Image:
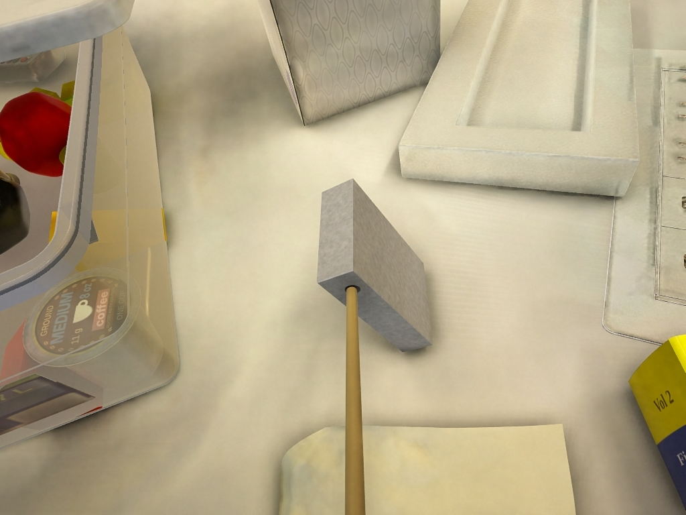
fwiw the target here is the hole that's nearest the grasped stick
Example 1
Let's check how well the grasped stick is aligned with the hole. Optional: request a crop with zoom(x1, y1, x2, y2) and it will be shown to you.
zoom(310, 250, 420, 360)
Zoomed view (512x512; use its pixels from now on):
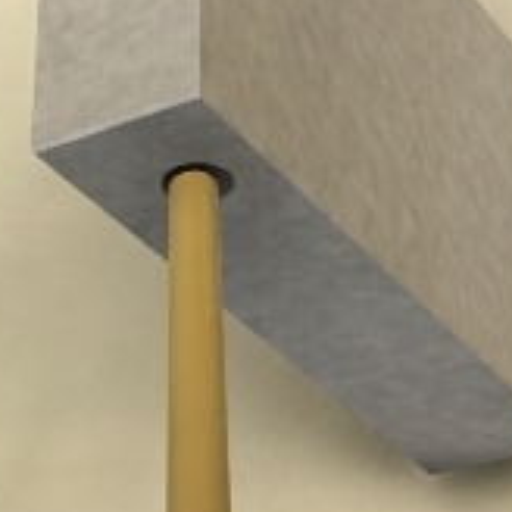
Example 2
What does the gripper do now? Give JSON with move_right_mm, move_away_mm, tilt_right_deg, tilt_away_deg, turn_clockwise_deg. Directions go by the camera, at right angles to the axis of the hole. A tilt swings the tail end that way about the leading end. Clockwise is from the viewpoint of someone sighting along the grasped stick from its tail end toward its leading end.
{"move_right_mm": 0.3, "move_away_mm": 4.4, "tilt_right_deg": -1, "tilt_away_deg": 11, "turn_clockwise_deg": 0}
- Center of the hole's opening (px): [197, 183]
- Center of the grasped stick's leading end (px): [193, 185]
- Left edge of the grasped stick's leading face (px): [169, 185]
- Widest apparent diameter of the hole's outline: 74 px
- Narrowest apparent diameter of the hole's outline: 39 px
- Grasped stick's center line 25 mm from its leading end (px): [197, 451]
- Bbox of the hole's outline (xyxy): [160, 163, 234, 202]
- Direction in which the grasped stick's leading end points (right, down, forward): [0.00, -0.68, 0.73]
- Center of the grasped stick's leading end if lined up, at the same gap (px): [197, 215]
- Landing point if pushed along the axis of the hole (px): [193, 153]
